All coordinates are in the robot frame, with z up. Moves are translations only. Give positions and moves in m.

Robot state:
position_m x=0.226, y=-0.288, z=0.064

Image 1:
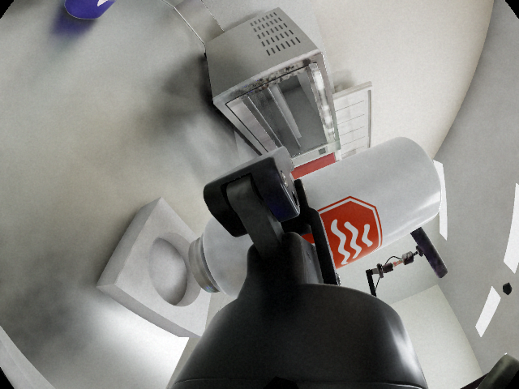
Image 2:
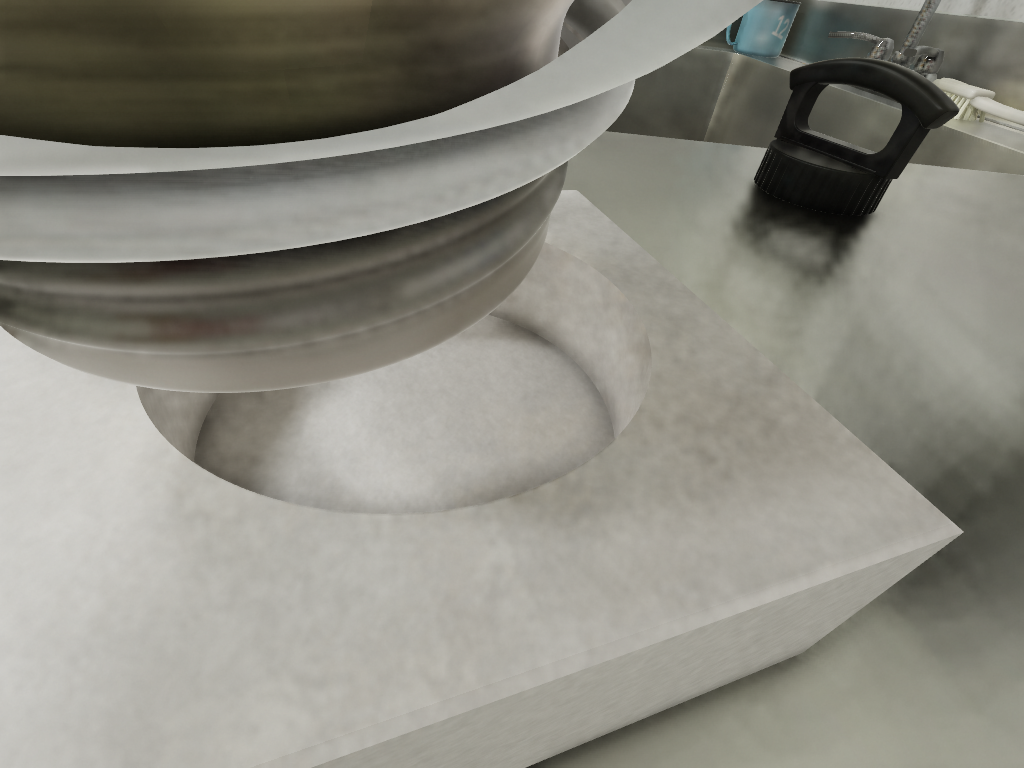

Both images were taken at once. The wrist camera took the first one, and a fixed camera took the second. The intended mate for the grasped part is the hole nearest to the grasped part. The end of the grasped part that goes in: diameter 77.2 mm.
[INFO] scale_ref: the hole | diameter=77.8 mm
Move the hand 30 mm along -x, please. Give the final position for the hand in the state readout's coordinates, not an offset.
x=0.196, y=-0.288, z=0.064
